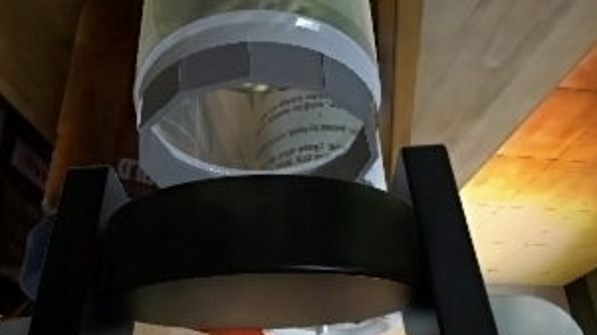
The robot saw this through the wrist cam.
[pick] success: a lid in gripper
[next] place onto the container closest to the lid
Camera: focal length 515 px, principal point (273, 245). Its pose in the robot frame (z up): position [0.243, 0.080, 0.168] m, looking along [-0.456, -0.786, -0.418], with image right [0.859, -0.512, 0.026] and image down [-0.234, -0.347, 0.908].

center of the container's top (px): (258, 161)
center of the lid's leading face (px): (262, 235)
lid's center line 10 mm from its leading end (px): (264, 294)
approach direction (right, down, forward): [-0.03, -0.91, 0.42]
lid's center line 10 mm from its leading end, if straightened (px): (263, 291)
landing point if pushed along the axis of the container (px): (261, 154)

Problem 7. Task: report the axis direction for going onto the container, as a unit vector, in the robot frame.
[0.00, 0.00, -1.00]

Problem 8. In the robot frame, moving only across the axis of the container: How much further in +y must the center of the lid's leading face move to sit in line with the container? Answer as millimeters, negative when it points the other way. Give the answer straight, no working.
-1.7

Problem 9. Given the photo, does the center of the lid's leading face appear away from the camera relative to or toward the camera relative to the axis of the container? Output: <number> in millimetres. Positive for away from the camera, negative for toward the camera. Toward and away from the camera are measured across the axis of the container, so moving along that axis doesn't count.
-2.2

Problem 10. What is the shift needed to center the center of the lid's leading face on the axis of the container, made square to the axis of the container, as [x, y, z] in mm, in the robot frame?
[-1.5, -1.7, 0.0]

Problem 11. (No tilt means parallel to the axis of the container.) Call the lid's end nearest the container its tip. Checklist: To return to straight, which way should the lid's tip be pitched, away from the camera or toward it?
The tip should be pitched 8° away from the camera.

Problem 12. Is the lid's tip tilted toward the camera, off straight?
Yes.

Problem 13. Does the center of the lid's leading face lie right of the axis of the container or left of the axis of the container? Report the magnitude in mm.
right, 0.4 mm
